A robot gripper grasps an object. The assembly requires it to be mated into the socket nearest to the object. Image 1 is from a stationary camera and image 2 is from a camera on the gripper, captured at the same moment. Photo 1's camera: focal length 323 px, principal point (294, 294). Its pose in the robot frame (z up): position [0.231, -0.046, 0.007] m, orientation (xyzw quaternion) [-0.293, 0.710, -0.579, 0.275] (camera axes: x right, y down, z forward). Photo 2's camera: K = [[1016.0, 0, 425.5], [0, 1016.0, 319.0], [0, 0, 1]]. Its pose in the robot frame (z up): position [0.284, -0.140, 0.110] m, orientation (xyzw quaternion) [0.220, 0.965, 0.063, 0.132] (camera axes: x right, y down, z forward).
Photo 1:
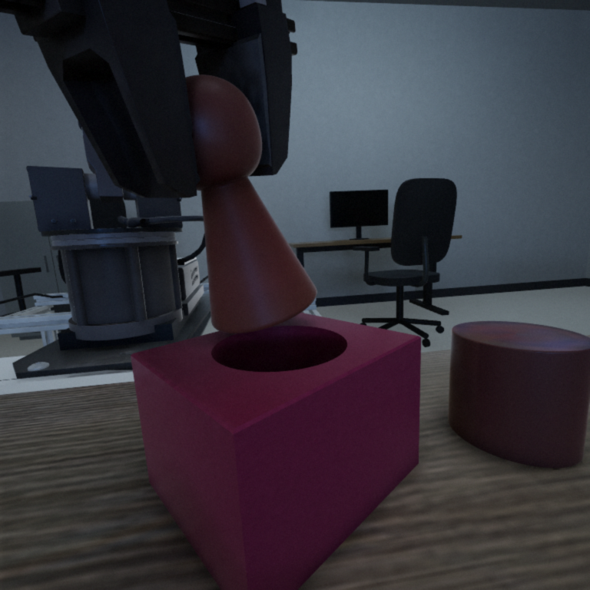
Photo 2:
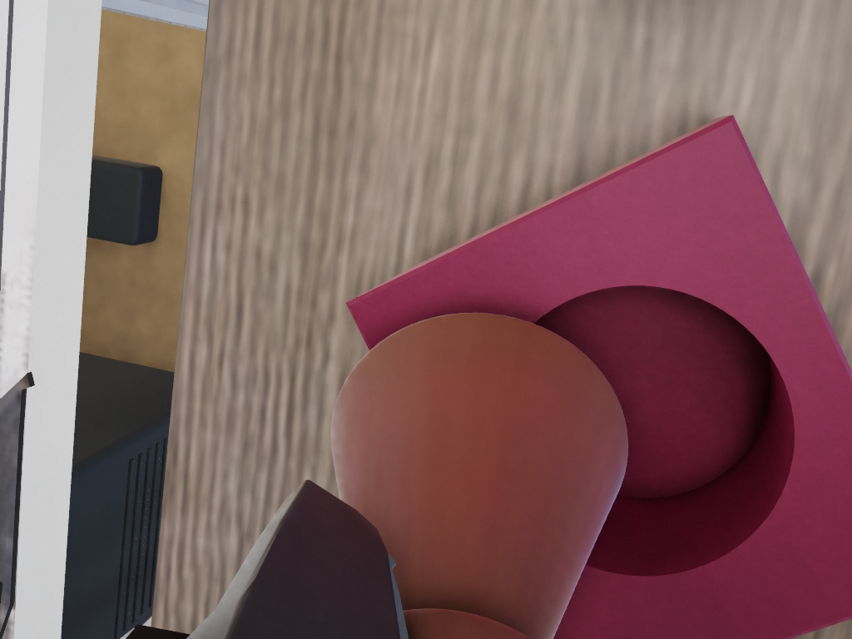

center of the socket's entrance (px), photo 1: (279, 344)
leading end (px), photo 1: (265, 306)
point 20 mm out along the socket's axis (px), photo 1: (275, 279)
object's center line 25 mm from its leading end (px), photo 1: (243, 240)
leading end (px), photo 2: (477, 442)
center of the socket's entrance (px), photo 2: (635, 434)
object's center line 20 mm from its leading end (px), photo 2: (467, 536)
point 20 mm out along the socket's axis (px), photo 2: (630, 483)
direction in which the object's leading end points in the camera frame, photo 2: [0.11, -0.43, 0.90]
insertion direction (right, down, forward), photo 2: [0.23, -0.18, 0.96]
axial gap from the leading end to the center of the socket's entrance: 7.8 mm
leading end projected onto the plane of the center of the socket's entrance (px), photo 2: (487, 426)
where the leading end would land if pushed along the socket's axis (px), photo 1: (266, 327)
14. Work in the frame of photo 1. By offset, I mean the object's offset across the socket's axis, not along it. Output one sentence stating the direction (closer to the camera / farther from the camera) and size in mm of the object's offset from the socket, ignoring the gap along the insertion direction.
The object is 19.9 mm farther from the camera.
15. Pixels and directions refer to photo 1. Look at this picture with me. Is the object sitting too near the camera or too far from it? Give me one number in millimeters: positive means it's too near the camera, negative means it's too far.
-19.9 mm
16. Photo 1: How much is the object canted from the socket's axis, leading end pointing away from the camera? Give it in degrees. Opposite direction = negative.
+10
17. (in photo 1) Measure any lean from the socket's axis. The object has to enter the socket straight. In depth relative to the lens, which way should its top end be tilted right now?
Away from the lens
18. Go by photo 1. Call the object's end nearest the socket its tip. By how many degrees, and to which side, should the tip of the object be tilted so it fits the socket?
13° to the left
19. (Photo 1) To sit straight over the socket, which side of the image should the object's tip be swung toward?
Left
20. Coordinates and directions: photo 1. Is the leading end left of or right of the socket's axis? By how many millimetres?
4.0 mm left
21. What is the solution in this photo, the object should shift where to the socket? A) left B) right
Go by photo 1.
B
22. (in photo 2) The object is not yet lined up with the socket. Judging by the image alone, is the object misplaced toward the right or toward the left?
Toward the left
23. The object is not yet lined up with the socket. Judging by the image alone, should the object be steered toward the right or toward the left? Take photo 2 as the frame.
Toward the right
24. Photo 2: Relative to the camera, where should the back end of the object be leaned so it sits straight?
Toward the camera
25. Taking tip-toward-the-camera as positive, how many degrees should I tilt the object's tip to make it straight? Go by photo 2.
-12 degrees
